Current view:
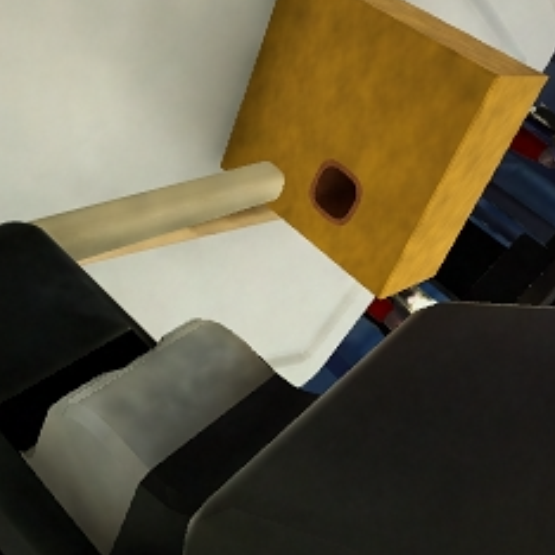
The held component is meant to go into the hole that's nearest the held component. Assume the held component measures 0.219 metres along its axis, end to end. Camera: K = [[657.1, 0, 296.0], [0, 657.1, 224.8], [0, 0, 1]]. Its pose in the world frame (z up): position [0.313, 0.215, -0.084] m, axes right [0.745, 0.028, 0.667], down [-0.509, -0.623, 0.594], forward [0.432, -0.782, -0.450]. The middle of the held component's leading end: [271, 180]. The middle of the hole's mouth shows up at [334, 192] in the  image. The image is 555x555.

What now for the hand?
Swing the held component's back end 4° up in the image, pivoting on its leading end. Move the held component 5 mm down in the image and 9 mm away from the camera. Then guide it straight in.
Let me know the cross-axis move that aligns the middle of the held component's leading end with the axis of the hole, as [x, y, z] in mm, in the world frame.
[-4.5, -8.7, -3.6]
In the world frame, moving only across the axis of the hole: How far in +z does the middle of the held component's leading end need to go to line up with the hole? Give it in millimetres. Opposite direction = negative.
-4
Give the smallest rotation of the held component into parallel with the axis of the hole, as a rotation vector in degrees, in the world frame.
[-1, -2, -4]
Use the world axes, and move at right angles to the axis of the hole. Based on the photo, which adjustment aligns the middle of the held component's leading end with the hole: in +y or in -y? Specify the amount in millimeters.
-y, 9 mm
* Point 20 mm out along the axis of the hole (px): [273, 205]
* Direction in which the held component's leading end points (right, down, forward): [0.64, -0.24, 0.73]
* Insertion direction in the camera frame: [0.65, -0.16, 0.74]
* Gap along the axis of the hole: 29 mm
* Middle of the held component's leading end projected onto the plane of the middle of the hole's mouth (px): [365, 164]
